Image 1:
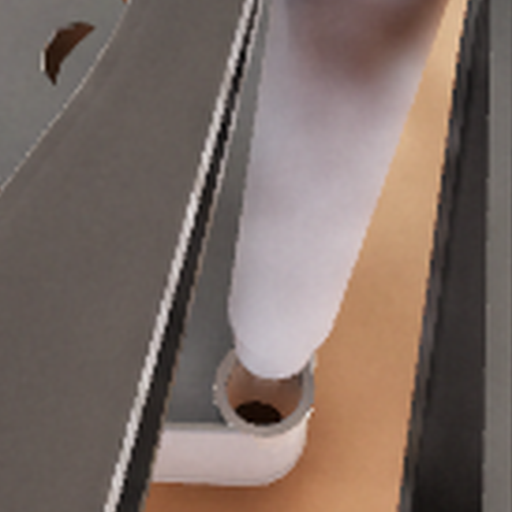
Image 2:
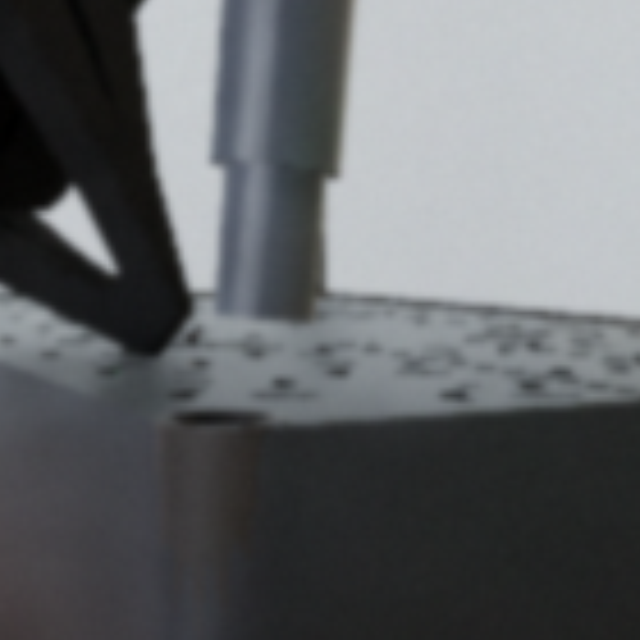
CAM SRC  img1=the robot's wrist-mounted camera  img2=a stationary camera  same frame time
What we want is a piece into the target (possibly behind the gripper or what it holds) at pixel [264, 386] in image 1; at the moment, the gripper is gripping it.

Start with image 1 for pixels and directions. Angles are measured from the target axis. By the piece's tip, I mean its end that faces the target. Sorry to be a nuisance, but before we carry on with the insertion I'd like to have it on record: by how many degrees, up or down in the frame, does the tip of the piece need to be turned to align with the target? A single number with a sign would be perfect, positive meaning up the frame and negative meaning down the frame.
+5°

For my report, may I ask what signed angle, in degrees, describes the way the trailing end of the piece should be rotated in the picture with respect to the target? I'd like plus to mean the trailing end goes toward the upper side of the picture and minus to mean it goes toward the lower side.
-5°

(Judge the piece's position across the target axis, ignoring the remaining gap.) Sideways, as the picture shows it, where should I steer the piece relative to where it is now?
Further left

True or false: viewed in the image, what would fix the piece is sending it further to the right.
False

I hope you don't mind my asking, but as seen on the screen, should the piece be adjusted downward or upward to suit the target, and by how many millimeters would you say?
Downward, 5.4 mm
